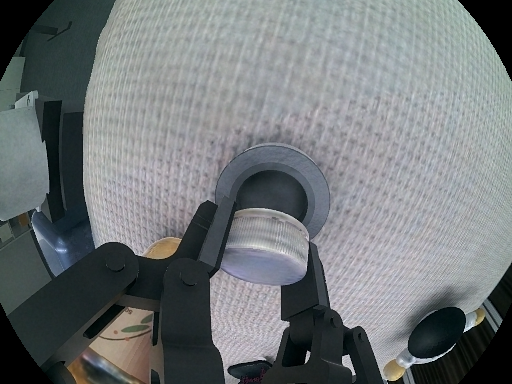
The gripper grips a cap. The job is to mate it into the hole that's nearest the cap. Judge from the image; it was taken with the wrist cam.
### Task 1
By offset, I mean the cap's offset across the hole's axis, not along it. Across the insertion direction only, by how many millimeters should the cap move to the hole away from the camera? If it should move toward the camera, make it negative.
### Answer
-4 mm

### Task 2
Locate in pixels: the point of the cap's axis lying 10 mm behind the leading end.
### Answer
[261, 255]

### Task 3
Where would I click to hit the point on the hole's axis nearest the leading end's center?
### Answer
[267, 228]

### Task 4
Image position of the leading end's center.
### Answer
[265, 236]

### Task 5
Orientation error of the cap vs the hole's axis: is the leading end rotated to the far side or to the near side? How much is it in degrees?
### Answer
25 deg to the near side

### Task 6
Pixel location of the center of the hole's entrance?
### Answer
[271, 205]

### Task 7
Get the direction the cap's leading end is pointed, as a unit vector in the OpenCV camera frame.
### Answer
[0.19, -0.69, 0.69]
